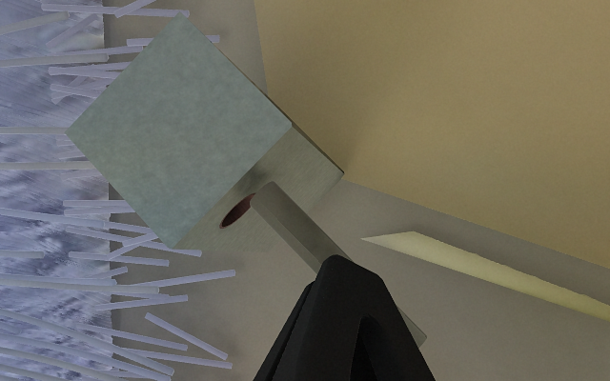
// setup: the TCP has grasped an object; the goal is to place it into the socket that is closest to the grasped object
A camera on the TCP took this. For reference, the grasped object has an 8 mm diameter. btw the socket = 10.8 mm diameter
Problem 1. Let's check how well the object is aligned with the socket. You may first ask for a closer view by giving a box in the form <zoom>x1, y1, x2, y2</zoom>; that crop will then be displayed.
<zoom>160, 100, 360, 300</zoom>
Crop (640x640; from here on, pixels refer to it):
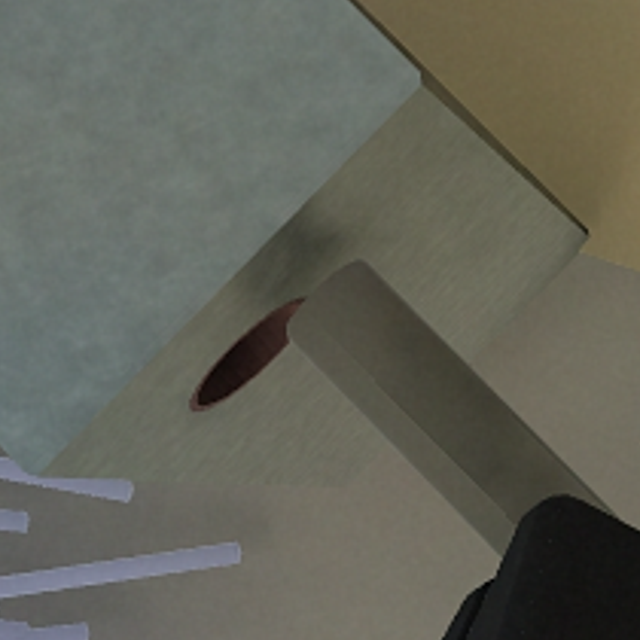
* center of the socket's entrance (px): (251, 354)
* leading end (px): (323, 296)
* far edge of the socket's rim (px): (264, 366)
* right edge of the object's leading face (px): (362, 258)
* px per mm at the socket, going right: 13.3
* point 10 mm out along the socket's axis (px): (340, 449)
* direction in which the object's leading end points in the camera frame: [-0.70, -0.70, 0.18]
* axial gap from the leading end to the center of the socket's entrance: 2.0 mm
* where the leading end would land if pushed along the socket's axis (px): (305, 277)
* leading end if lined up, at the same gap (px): (268, 373)
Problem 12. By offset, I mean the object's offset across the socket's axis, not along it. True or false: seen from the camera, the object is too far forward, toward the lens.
True
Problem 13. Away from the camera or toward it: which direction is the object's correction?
Away from the camera.
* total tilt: 2°
